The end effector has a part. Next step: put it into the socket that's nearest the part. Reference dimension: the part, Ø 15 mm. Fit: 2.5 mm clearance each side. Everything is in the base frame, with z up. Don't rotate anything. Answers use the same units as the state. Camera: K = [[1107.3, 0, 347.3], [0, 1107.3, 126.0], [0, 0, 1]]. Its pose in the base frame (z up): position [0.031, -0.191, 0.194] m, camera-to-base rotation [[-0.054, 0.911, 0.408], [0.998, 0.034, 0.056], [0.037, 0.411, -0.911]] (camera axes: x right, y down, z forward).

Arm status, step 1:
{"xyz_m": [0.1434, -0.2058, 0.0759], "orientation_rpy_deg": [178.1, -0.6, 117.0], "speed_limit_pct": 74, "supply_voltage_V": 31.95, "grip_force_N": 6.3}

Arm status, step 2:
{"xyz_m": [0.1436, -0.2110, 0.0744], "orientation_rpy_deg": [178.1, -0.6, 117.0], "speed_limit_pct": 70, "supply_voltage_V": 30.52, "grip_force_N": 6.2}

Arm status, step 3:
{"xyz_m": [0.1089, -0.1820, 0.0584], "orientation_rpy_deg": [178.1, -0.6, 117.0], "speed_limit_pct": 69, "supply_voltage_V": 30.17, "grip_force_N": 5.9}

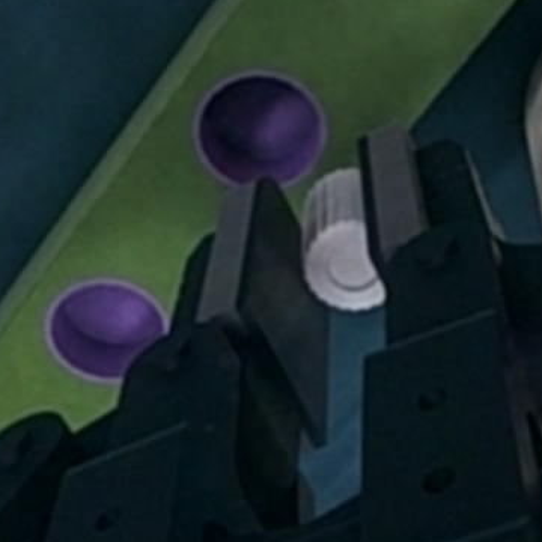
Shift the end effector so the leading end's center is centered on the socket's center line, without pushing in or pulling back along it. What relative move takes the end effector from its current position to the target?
[-0.0049, -0.0147, 0.0000]
